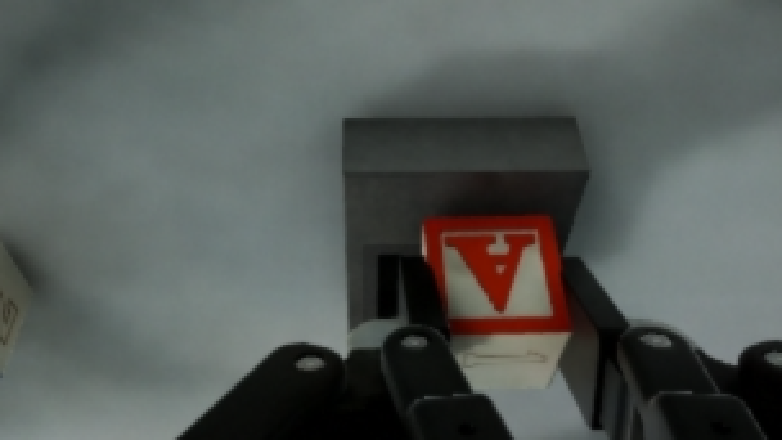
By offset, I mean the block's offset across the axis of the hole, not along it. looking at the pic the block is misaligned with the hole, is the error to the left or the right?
to the right
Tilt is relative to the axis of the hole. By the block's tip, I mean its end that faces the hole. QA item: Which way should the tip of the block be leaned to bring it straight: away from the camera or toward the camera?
The tip should be leaned 5° away from the camera.
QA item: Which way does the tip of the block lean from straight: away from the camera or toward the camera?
The tip leans 5° toward the camera.
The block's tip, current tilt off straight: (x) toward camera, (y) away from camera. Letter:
x
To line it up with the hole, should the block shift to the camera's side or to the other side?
the other side
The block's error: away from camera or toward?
Toward the camera.
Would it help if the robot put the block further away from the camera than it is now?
Yes
